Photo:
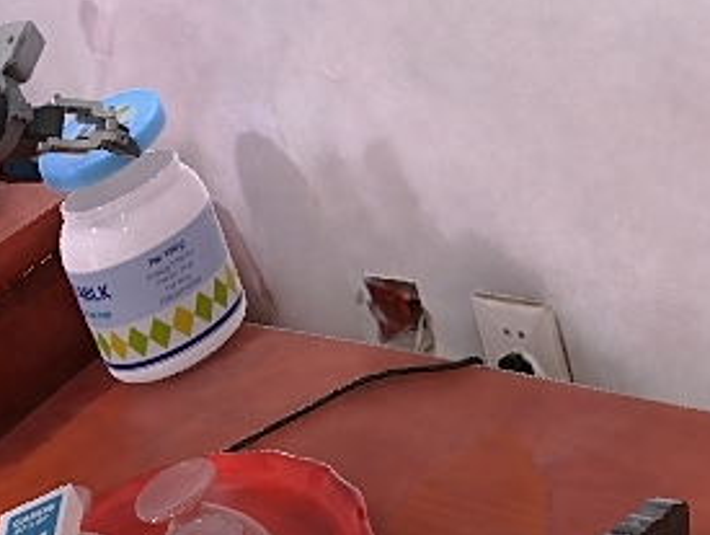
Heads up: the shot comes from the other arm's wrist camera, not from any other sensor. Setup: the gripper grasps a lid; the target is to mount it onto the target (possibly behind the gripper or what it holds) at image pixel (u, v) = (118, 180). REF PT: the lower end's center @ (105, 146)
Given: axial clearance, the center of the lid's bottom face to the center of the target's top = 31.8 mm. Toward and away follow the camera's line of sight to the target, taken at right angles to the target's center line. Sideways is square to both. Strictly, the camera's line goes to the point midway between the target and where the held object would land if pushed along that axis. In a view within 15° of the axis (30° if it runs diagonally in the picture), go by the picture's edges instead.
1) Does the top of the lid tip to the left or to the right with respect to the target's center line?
left

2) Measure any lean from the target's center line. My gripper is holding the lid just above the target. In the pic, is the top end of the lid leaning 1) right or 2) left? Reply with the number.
2

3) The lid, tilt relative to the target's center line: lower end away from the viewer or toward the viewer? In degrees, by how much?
10.0 degrees away

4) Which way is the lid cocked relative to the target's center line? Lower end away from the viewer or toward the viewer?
away
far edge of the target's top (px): (112, 165)
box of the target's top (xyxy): [60, 148, 176, 214]
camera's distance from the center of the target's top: 120.5 cm
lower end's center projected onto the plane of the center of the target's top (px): (117, 180)
